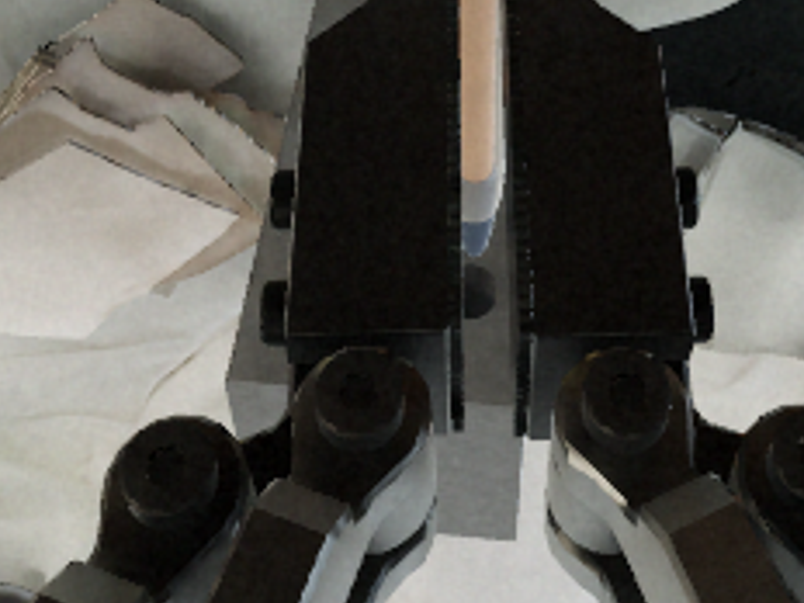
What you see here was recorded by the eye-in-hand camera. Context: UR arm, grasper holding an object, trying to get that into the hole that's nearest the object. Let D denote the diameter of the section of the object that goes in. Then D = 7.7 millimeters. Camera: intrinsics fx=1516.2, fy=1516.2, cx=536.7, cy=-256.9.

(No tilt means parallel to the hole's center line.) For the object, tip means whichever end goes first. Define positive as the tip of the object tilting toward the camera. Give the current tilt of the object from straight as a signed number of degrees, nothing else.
5
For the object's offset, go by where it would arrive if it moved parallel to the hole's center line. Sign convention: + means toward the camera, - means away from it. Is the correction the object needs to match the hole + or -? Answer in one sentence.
The correction is -.
